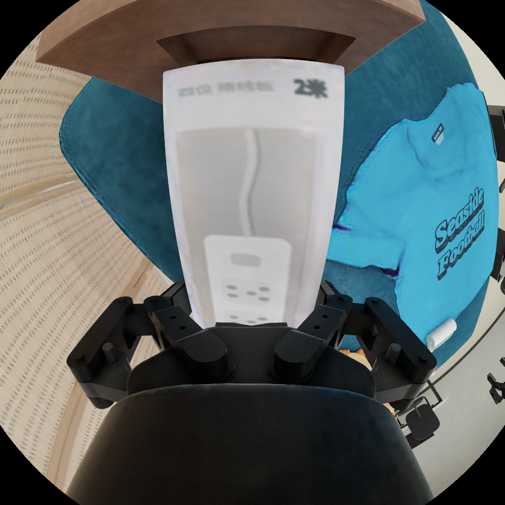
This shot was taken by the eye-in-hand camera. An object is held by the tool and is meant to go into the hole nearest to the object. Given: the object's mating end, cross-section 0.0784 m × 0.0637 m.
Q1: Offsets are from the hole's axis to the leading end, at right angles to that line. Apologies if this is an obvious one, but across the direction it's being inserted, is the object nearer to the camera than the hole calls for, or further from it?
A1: further
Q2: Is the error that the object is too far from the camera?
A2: Yes
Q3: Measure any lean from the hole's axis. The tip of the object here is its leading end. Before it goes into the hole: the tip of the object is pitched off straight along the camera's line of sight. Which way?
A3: Toward the lens
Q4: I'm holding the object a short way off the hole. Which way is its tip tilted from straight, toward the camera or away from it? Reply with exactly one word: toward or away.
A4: toward
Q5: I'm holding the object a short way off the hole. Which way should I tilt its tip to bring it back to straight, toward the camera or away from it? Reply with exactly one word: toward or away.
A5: away
